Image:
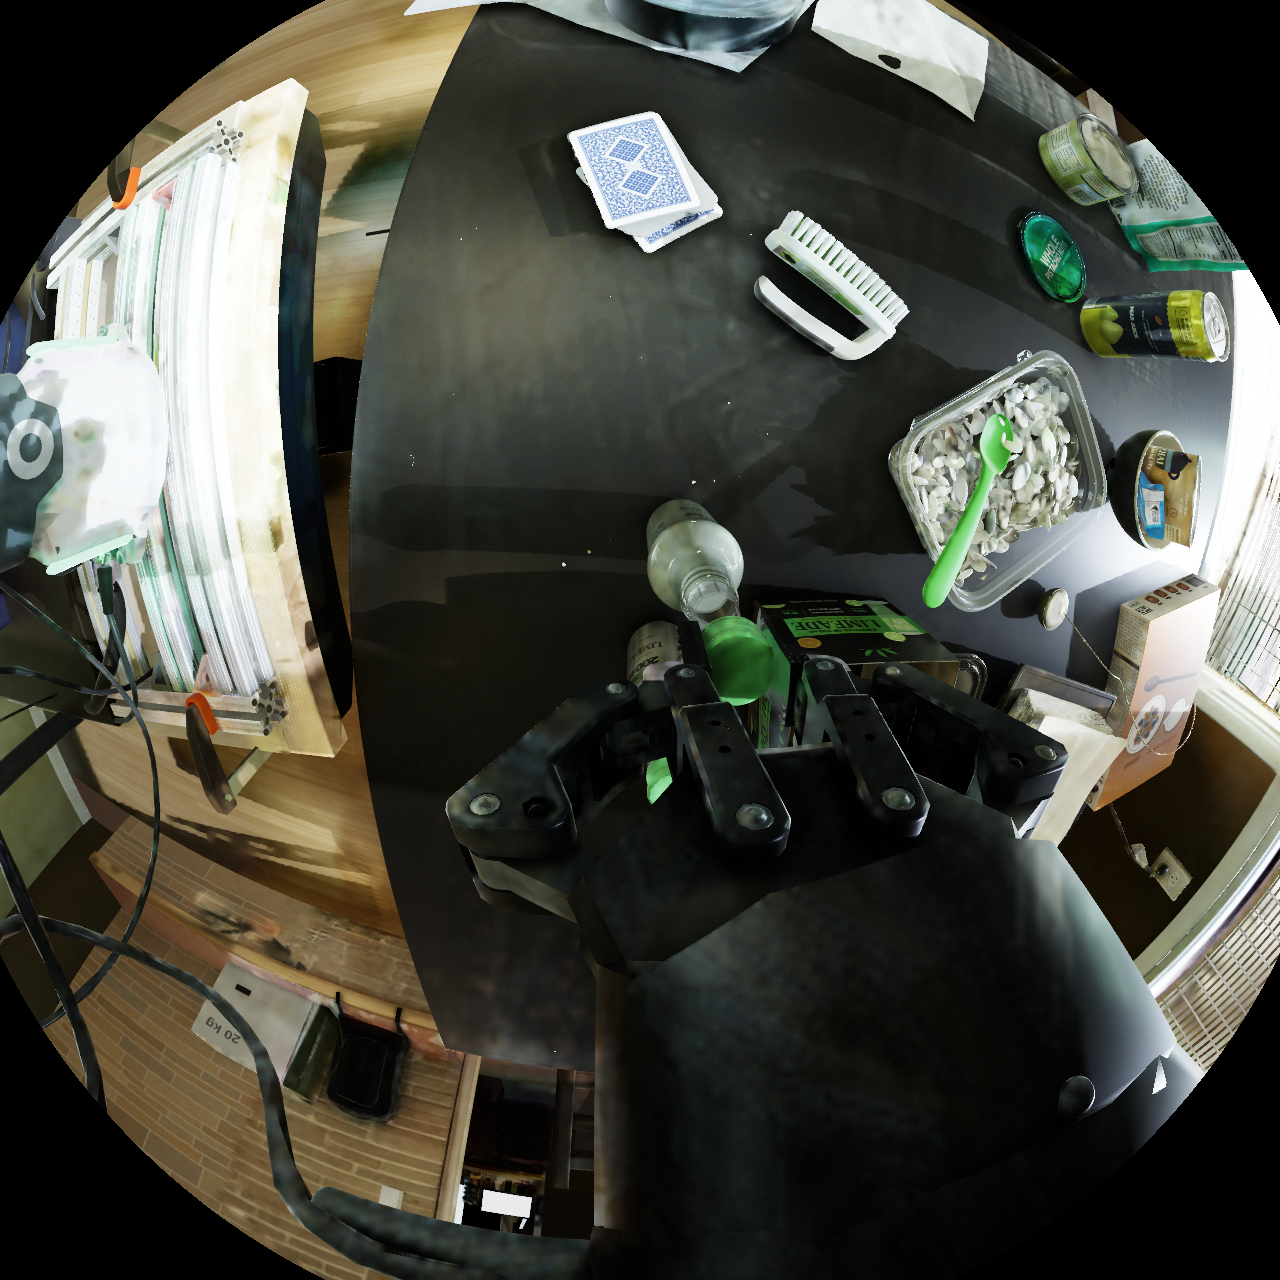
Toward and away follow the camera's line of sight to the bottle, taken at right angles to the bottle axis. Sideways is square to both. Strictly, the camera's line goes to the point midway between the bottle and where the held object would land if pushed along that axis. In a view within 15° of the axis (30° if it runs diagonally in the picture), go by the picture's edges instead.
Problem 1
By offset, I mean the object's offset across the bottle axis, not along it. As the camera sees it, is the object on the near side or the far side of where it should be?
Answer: the far side
